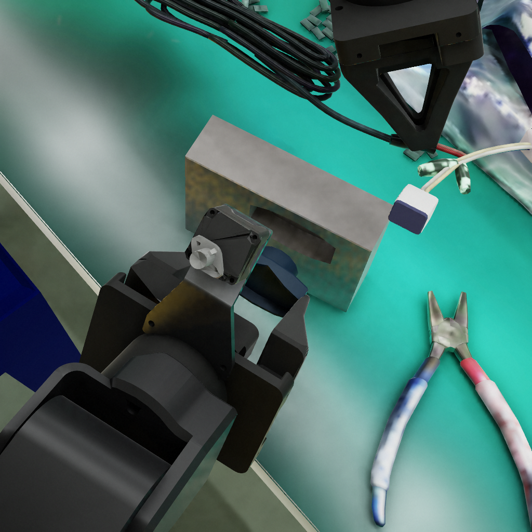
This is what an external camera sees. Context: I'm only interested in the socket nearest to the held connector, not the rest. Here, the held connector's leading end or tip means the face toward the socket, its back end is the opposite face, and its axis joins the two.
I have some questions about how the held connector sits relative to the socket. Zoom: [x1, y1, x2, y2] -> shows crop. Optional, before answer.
[190, 160, 370, 340]
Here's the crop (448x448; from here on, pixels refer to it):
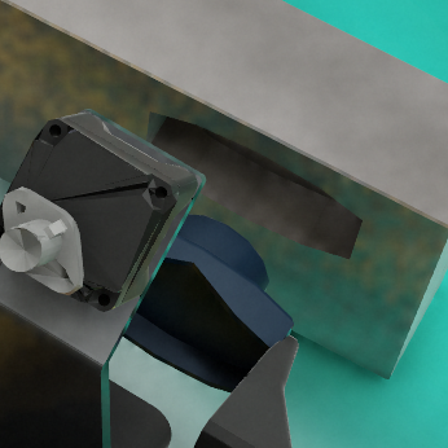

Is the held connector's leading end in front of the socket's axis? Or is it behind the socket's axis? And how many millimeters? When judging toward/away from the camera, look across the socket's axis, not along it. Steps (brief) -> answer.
Leading end at (217, 253), socket at (250, 186)
Gap along the axis ≈ 17.9 mm
Pushed straight in, it lands at (253, 192)
Its miss has a component of 3.9 px away from the viewer
Scale that way ≈ 1.81 px/mm
Offset = 3.9 / 1.81 = 2.2 mm
=> 2.2 mm behind

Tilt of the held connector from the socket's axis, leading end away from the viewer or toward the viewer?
Away

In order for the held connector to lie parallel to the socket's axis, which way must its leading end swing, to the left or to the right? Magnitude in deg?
5° left

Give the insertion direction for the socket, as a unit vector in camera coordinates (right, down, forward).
[0.47, -0.79, 0.38]

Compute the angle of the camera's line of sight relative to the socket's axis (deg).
65

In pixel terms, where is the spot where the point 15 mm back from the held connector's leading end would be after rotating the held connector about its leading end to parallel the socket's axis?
(187, 305)

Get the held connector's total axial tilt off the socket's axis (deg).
16
